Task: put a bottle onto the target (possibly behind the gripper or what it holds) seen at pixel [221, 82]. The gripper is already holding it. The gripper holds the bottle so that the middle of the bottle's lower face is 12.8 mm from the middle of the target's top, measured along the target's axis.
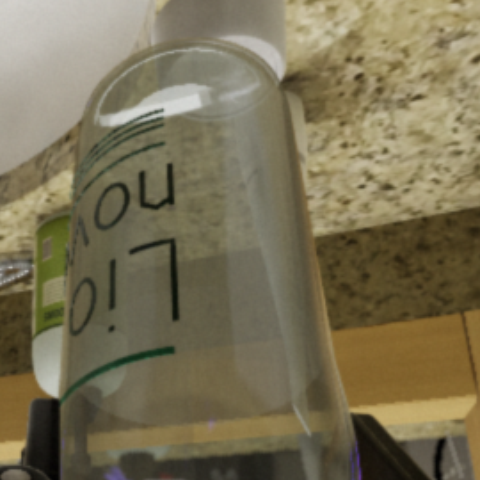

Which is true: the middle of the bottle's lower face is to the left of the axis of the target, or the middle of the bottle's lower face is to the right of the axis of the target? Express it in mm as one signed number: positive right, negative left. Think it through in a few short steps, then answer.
Leading end at x=179, y=126, target at x=221, y=82
Gap along the axis ≈ 12.8 mm
Pushed straight on, it lands at x=177, y=89
Its miss has a component of 45.0 px left
Scale that way ≈ 3.78 px/mm
Offset = 45.0 / 3.78 = 11.9 mm
Final answer: -11.9

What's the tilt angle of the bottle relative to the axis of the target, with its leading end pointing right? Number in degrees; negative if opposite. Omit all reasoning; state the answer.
0

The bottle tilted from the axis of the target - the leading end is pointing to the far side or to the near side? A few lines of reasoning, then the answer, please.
If it were straight, the bottle would be seen about 51° from end-on
It's seen about 39° from end-on
Its rear end leans 51 - 39 = 12° to the near side, so its leading end points to the far side
Final answer: far side
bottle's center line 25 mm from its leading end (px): x=183, y=191
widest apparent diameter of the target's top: 128 px
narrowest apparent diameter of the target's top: 83 px
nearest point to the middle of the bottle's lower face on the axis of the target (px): x=225, y=119
